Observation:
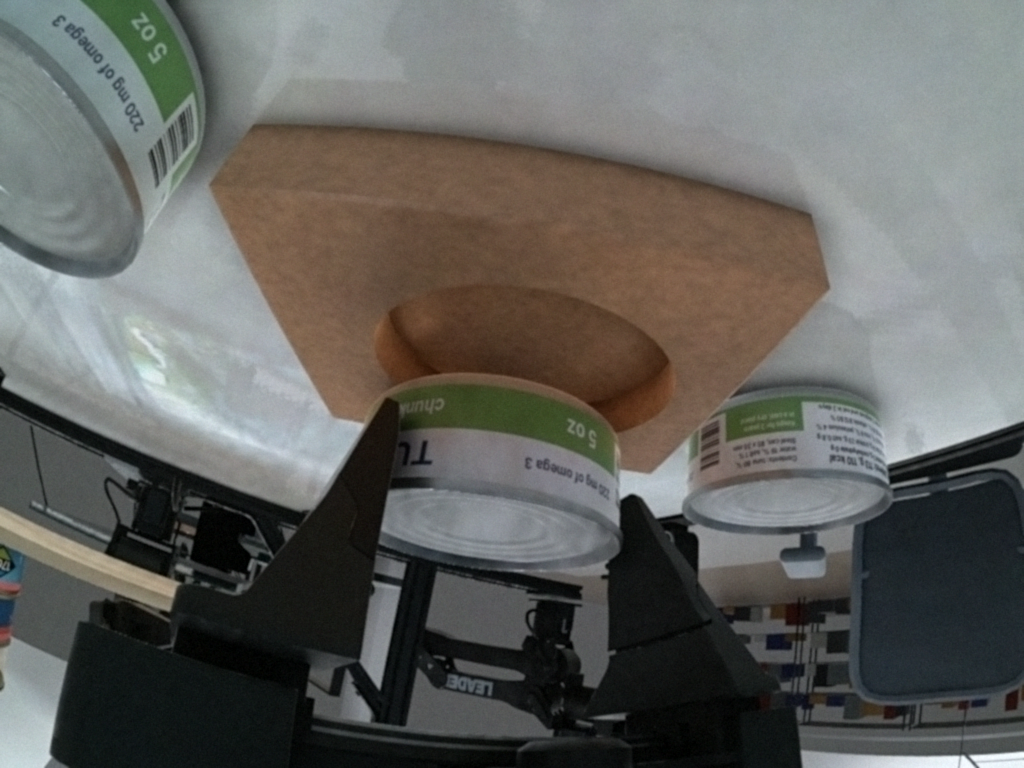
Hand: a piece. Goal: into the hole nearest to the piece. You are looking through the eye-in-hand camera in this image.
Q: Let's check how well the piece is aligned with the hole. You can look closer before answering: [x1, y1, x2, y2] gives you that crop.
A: [270, 30, 900, 660]
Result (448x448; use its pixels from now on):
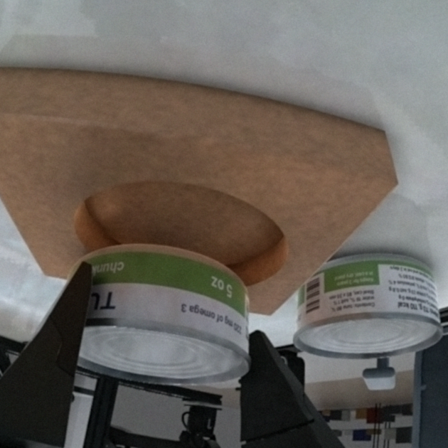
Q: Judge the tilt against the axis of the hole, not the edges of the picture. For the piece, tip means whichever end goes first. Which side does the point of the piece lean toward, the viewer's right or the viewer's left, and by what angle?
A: The viewer's left, 3°
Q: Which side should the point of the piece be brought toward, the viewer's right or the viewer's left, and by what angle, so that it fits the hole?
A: The viewer's right, 3°
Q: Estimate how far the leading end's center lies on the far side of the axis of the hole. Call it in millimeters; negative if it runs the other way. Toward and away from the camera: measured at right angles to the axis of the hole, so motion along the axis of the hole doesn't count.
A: 31.4
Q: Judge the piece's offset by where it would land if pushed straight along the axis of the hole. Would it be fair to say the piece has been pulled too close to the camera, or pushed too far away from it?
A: pushed
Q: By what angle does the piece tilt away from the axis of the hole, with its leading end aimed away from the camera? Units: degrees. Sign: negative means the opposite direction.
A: 5
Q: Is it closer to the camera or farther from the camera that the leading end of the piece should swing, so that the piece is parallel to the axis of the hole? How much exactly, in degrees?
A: closer, 5°
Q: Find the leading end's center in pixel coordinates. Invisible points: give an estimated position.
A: (158, 290)
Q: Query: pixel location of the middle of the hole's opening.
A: (178, 248)
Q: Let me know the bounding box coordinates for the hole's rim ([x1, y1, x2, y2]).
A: [73, 180, 288, 290]
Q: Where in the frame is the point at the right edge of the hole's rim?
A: (281, 267)
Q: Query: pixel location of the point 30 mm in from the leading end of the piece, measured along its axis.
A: (150, 352)
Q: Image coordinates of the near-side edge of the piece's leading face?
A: (164, 242)
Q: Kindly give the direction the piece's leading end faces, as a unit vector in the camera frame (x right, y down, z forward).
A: [0.10, -0.84, 0.53]
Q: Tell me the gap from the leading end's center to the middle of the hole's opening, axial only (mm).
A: 6.8 mm
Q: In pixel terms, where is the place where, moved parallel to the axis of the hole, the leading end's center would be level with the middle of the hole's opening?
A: (160, 276)
